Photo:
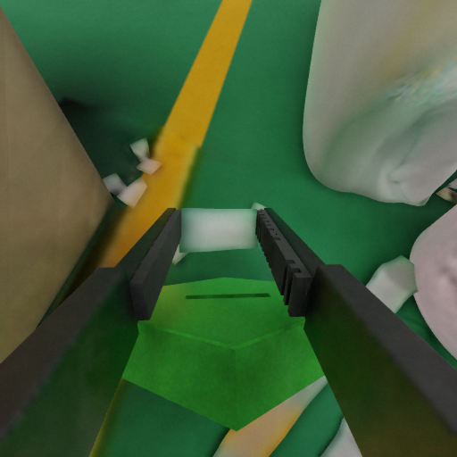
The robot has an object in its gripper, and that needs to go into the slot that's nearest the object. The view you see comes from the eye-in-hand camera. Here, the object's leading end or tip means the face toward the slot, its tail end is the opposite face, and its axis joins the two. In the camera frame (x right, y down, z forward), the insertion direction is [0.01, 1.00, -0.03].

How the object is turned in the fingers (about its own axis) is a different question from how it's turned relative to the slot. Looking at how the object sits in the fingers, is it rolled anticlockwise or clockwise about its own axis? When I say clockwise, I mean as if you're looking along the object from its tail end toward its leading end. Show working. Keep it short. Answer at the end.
Across its leading end, its midline runs from (179, 252) to (256, 250)
Square in the fingers, that would run from (179, 252) to (258, 250)
So it's rolled about 9° anticlockwise
Final answer: Anticlockwise
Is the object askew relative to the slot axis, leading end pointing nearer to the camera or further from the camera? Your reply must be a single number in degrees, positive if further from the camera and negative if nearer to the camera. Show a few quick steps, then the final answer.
If it were straight, the object would be seen about 85° from end-on
It's seen about 87° from end-on
Its tail end leans 87 - 85 = 2° further from the camera, so its leading end points nearer to the camera
Final answer: -2
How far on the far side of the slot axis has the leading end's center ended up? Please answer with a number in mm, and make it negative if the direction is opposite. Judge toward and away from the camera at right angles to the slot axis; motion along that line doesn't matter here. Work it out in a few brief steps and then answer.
Leading end at (219, 251), slot at (227, 296)
Gap along the axis ≈ 21.9 mm
Pushed straight in, it lands at (220, 297)
Its miss has a component of 1.3 px nearer to the camera
Scale that way ≈ 0.62 px/mm
Offset = 1.3 / 0.62 = 2.1 mm
Final answer: -2.1
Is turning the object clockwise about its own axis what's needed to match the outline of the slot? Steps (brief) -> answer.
Across its leading end, its midline runs from (179, 252) to (256, 250)
Matched to the slot, that would run from (179, 252) to (258, 250)
So it's rolled about 9° anticlockwise
Final answer: Yes
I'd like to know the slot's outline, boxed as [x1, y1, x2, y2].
[183, 293, 271, 299]
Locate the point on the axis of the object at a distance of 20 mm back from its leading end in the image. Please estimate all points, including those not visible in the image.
(218, 210)
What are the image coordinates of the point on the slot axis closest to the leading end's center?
(227, 251)
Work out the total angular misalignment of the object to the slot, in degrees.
1°
